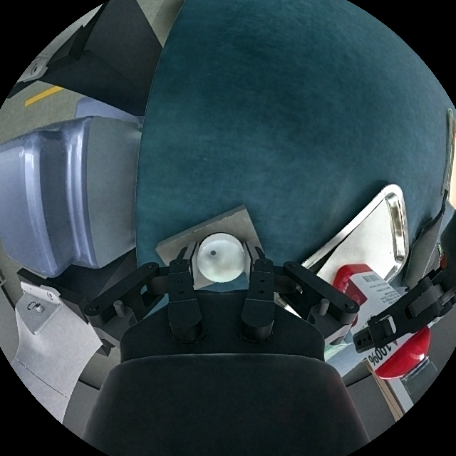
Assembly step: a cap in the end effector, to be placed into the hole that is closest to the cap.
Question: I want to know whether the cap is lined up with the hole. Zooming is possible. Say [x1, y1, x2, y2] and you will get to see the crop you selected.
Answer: [160, 200, 260, 300]
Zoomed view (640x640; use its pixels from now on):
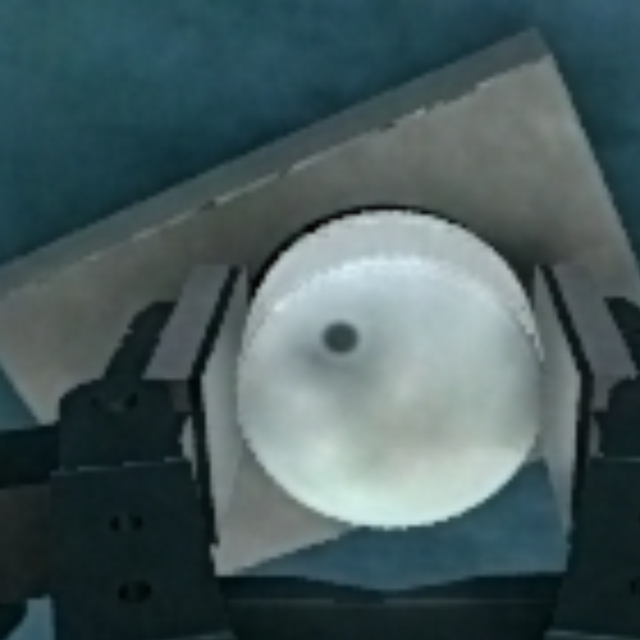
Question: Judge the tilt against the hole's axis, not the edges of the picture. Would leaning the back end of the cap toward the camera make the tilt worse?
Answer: Yes
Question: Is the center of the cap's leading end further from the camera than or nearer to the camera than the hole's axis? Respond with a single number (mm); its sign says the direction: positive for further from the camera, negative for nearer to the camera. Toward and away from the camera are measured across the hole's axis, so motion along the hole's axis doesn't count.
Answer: -0.3
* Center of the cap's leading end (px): (390, 344)
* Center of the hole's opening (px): (385, 337)
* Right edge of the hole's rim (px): (529, 330)
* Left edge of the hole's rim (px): (242, 341)
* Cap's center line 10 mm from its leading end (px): (391, 376)
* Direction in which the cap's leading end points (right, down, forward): [-0.05, -0.30, 0.95]
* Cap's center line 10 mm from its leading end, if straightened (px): (391, 381)
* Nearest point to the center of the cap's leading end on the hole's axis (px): (386, 346)
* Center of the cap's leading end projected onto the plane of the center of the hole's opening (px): (389, 335)
